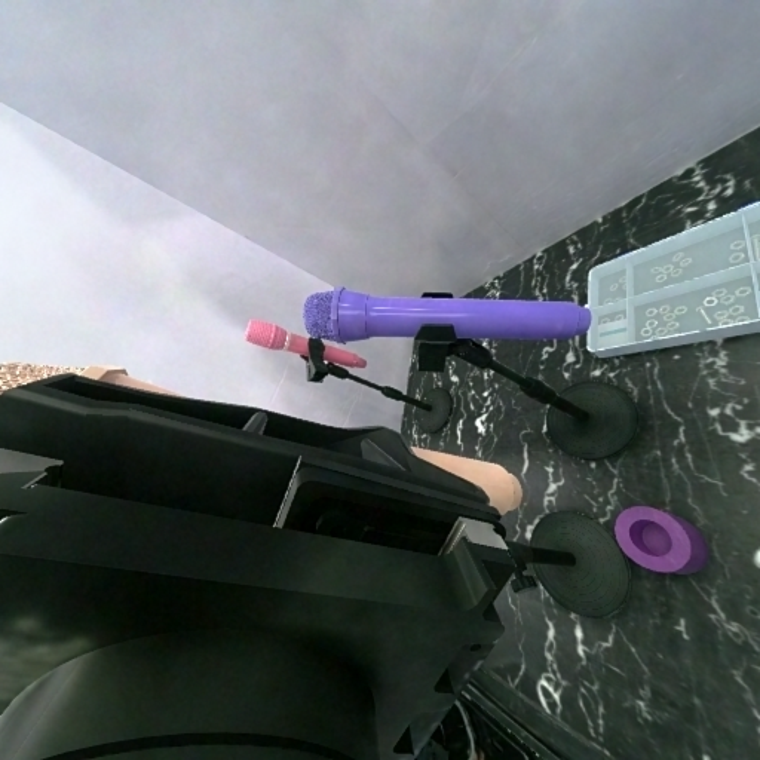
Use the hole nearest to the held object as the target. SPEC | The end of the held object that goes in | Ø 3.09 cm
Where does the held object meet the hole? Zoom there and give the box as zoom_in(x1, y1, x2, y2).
zoom_in(350, 310, 690, 650)
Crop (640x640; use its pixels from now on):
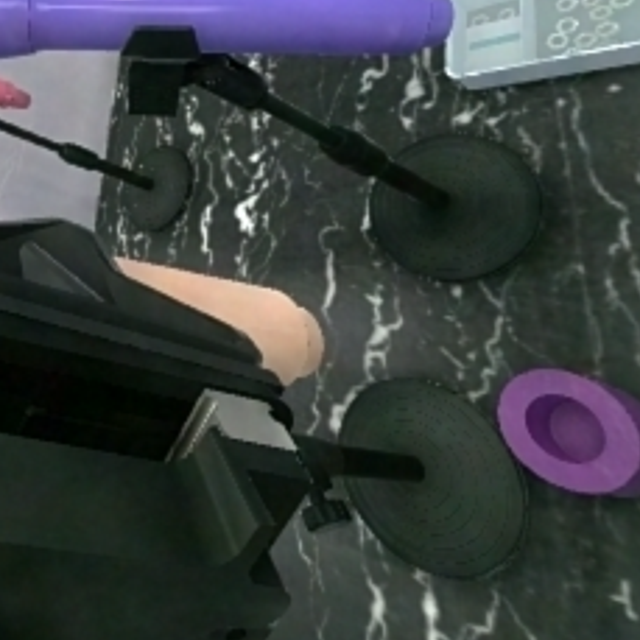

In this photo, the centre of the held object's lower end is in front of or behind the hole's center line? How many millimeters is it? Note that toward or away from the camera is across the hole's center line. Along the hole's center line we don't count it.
Behind, 1 mm

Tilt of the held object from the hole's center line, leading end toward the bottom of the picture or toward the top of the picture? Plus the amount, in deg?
Up, 4.9°

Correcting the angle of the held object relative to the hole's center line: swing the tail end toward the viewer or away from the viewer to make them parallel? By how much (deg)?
Toward, 6.8°

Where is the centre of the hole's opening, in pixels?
(563, 427)

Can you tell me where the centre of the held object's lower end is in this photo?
(296, 341)

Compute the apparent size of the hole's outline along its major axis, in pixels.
87 px

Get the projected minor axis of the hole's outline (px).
61 px

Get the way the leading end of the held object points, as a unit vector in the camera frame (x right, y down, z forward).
[0.89, 0.24, 0.38]

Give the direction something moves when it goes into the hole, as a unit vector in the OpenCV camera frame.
[0.82, 0.34, 0.46]

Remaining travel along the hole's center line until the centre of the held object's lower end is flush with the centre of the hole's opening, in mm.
Unclear from this far: about 218 to 260 mm. A closer look would settle it.

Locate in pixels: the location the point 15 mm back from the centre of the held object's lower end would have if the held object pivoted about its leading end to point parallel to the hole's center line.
(267, 333)

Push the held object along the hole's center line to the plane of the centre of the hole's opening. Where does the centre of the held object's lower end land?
(560, 411)
